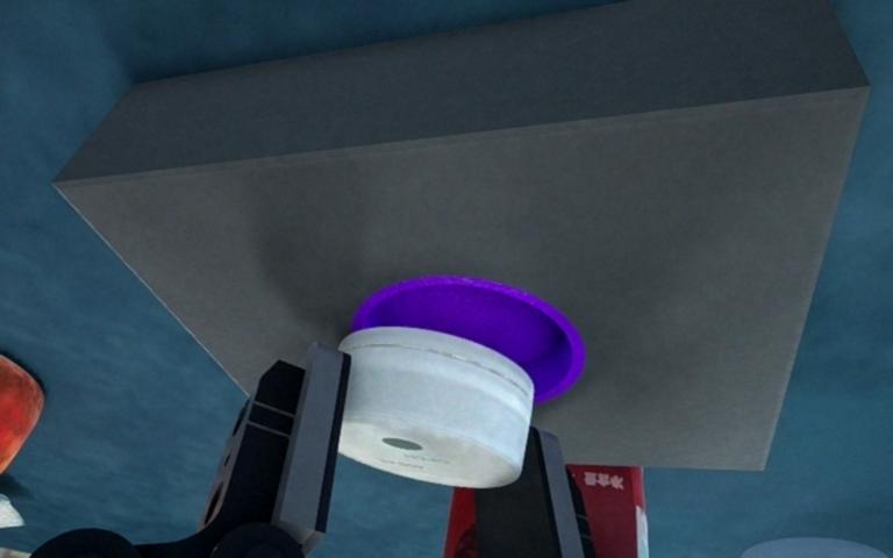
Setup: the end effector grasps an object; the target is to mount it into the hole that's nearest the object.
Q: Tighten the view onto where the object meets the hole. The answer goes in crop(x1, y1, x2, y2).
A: crop(250, 128, 680, 558)
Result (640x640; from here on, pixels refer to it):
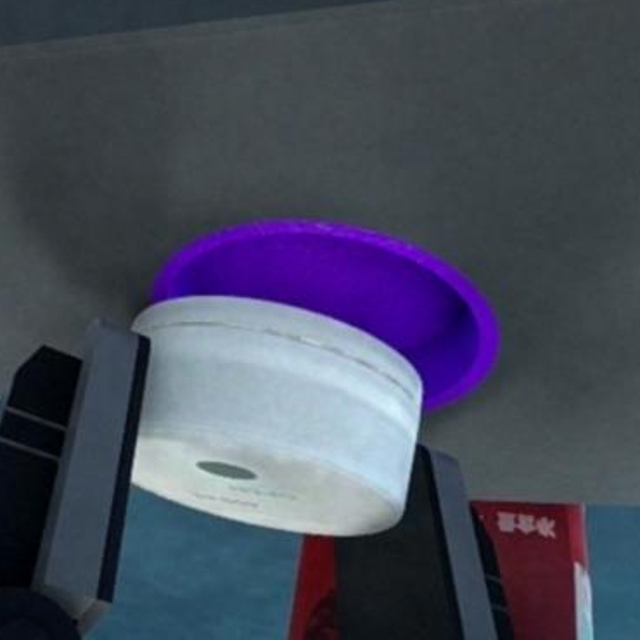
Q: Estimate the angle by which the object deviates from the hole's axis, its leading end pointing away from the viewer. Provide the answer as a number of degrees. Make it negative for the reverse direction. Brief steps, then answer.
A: Leading end at [276, 363]
10 mm back along its center line: [259, 433]
If it were straight, that would be at [263, 429]
The difference has a component of 5.9 px away from the viewer
At about 3.49 px/mm, that's 5.9 / 3.49 = 1.7 mm
Its rear end leans asin(1.7 / 10) = 10° that way, so its leading end points toward the viewer
Answer: -10
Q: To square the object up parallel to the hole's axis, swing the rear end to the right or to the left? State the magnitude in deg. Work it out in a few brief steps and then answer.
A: Leading end at [276, 363]
10 mm back along its center line: [259, 433]
If it were straight, that would be at [263, 429]
The difference has a component of 3.6 px to the left
At about 7.62 px/mm, that's 3.6 / 7.62 = 0.5 mm
Its rear end leans asin(0.5 / 10) = 3° that way, so its leading end points to the right
Answer: Right, 3 degrees
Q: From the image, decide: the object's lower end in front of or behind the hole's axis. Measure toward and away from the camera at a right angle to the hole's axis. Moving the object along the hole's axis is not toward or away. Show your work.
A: Leading end at [276, 363], hole at [320, 333]
Gap along the axis ≈ 3.7 mm
Pushed straight in, it lands at [280, 341]
Its miss has a component of 14.9 px away from the viewer
Scale that way ≈ 3.92 px/mm
Offset = 14.9 / 3.92 = 3.8 mm
Answer: Behind
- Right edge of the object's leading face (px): [420, 396]
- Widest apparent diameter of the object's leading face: 297 px
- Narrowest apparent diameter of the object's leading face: 107 px
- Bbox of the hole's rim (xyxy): [167, 232, 480, 411]
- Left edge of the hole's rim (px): [167, 306]
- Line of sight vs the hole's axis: 57 degrees
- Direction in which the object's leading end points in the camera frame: [0.21, -0.85, 0.49]
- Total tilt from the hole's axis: 10 degrees
